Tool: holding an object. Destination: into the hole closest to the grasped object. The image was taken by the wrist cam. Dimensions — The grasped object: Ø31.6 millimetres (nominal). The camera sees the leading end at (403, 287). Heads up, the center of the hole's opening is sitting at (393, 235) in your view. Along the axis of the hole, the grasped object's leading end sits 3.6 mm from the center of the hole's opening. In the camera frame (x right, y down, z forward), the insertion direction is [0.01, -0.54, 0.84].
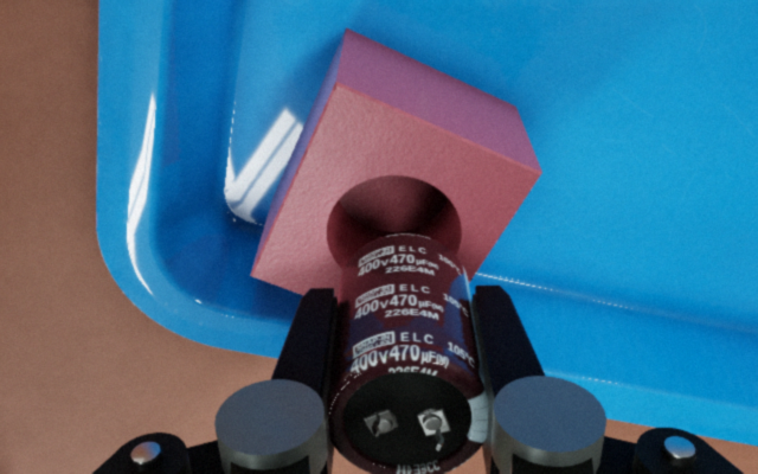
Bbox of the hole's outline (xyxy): [326, 175, 461, 289]
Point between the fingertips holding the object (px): (405, 327)
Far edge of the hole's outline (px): (395, 289)
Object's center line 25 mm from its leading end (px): (405, 351)
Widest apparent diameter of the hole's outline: 135 px
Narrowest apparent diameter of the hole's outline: 113 px
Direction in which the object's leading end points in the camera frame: [0.02, -0.48, 0.88]
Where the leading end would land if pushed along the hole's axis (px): (403, 279)

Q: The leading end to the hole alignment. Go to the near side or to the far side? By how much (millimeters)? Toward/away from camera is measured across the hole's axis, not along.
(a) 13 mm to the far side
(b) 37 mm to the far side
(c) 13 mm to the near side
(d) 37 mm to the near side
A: c

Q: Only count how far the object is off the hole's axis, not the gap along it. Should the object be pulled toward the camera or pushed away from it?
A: pulled

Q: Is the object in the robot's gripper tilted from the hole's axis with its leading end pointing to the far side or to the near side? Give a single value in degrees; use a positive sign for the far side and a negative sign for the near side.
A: +4

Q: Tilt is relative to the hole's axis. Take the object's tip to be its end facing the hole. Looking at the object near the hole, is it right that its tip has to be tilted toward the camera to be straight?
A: Yes
